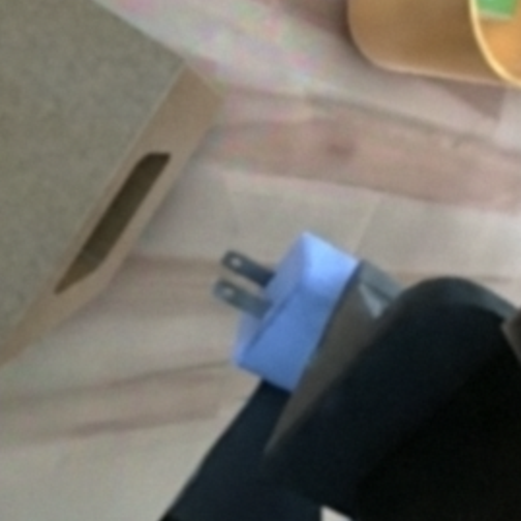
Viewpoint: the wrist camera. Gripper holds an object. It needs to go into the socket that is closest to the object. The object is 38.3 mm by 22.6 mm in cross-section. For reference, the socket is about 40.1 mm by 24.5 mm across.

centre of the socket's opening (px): (119, 217)
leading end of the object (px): (220, 268)
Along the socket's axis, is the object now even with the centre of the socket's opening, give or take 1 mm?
no
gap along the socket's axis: 29.3 mm
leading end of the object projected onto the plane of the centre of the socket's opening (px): (126, 212)
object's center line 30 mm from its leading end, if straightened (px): (311, 323)
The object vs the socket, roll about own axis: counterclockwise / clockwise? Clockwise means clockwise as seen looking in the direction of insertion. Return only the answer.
counterclockwise
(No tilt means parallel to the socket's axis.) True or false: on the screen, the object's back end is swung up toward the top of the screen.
True
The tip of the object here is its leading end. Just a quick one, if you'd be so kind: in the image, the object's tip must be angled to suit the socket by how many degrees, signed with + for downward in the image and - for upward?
-3°
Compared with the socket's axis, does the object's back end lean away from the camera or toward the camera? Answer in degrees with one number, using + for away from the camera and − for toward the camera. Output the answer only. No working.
8
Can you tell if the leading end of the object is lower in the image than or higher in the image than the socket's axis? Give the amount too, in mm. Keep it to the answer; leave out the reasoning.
higher, 1.9 mm
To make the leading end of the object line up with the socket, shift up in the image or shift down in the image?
down
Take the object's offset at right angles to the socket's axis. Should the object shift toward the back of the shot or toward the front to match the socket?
Toward the front
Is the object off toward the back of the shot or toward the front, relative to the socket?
Toward the back
